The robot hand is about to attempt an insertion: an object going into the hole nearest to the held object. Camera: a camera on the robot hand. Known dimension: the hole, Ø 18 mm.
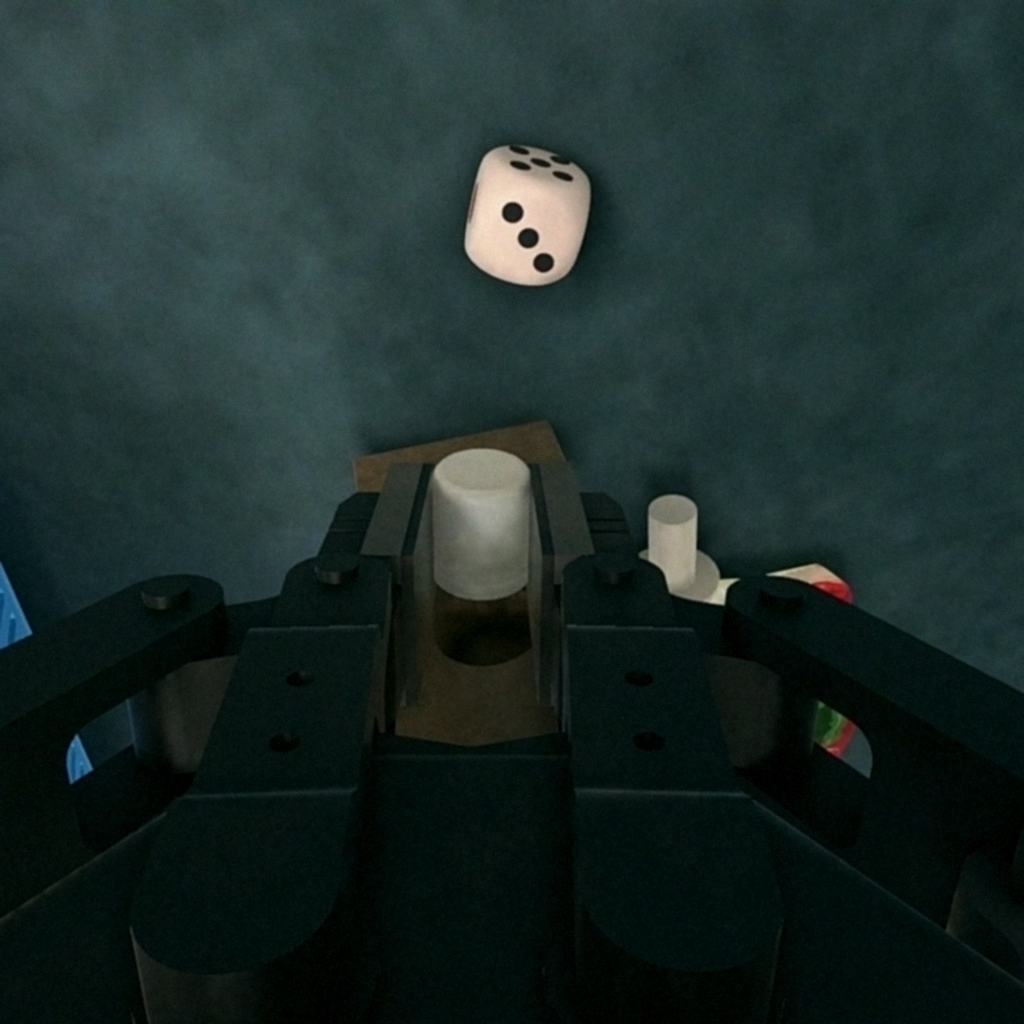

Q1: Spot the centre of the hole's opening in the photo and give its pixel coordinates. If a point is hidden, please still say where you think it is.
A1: [487, 623]

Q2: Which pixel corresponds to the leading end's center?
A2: [481, 569]

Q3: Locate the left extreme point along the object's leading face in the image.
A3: [431, 572]

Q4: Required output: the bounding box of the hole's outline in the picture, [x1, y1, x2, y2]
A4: [431, 584, 544, 665]

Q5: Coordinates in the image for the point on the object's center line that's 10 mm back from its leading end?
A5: [481, 517]

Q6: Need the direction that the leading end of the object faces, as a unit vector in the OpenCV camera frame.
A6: [-0.02, 0.83, 0.55]

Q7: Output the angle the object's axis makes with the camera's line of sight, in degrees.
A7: 53

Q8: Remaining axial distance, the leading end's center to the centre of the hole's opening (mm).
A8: 5.8 mm

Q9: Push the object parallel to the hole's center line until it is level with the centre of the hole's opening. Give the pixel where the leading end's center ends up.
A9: [486, 594]

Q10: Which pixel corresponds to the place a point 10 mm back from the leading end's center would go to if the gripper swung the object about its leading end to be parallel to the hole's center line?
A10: [474, 522]

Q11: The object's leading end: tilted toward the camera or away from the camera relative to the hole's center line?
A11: toward

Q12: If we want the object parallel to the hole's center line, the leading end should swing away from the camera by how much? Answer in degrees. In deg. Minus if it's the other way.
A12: 5

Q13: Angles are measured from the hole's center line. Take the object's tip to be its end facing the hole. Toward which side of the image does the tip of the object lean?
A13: Left

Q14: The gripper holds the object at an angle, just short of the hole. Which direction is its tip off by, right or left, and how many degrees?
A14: Left, 7 degrees

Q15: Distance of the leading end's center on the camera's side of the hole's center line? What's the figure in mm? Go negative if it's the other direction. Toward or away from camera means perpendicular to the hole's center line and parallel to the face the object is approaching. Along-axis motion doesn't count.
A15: -6.5

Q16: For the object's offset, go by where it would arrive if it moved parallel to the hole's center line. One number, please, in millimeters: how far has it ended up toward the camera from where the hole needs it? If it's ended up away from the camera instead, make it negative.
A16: -6.5 mm
